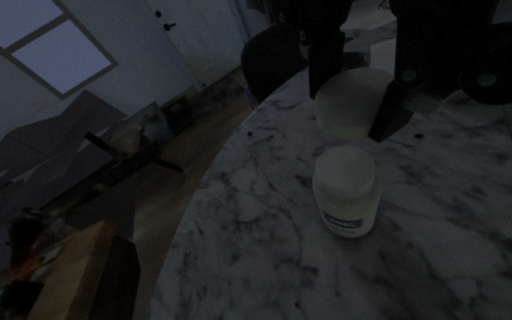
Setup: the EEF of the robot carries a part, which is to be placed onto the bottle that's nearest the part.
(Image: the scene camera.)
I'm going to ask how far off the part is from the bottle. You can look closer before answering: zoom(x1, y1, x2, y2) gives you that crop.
zoom(250, 30, 430, 210)
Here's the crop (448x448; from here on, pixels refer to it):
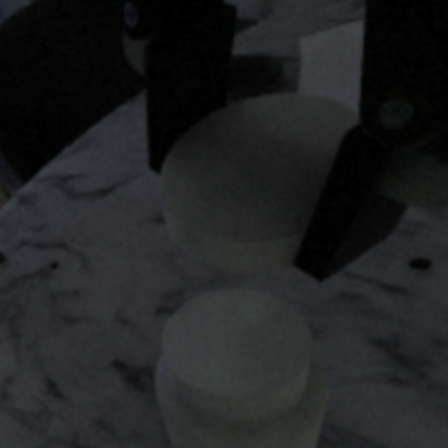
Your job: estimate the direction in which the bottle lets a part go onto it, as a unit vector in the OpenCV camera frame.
[0.38, 0.61, 0.70]
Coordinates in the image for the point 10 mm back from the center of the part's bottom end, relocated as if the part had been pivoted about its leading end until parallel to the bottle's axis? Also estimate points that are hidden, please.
(257, 166)
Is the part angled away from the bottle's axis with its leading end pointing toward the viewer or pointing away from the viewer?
Away
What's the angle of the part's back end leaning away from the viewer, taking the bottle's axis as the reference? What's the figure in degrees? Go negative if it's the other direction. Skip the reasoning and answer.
-13
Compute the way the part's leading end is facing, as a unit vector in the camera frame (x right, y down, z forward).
[0.42, 0.42, 0.81]
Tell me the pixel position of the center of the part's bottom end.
(257, 198)
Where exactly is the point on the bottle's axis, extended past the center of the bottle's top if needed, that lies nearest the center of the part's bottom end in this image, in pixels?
(226, 257)
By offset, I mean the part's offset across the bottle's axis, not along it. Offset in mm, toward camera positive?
-21 mm
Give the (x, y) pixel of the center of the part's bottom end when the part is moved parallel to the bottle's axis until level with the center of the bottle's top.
(257, 283)
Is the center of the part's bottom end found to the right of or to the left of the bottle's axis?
Right
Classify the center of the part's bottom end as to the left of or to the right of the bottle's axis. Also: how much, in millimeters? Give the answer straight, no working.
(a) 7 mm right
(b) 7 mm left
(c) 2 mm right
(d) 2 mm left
a
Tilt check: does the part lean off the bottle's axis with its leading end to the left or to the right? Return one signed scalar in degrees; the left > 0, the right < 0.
+1
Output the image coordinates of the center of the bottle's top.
(231, 337)
